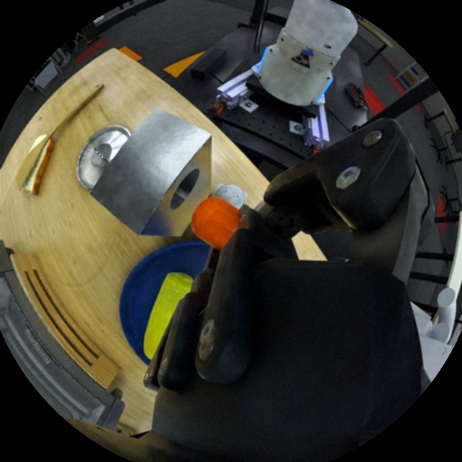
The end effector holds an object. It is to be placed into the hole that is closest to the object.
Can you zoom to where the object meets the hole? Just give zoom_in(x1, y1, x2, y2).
zoom_in(130, 140, 250, 260)
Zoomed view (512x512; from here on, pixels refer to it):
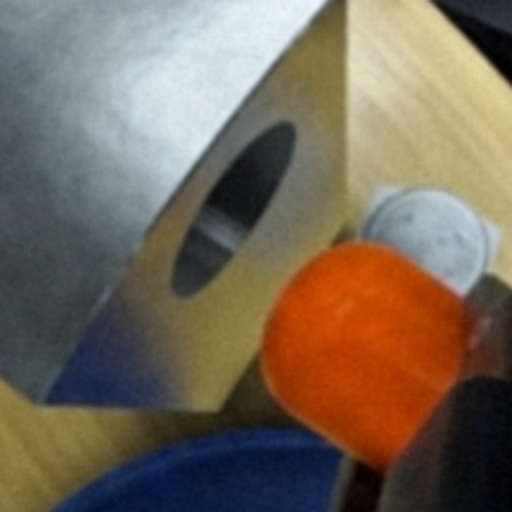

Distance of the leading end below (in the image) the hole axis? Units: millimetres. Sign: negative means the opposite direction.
6.8

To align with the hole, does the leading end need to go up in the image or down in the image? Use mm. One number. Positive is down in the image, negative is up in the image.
-6.8

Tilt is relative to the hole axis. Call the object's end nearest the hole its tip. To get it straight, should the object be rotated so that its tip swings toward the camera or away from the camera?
Away from the camera

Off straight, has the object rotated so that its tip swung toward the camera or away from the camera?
Toward the camera

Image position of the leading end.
x=282, y=291

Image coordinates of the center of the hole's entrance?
x=235, y=211

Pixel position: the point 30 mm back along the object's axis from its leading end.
x=430, y=391

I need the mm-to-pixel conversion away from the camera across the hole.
1.6

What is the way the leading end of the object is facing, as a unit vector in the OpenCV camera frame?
[-0.83, -0.56, -0.10]

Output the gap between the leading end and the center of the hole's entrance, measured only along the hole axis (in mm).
15.2 mm

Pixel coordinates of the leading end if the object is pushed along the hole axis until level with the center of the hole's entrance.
x=210, y=243

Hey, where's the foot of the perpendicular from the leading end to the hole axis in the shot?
x=307, y=258
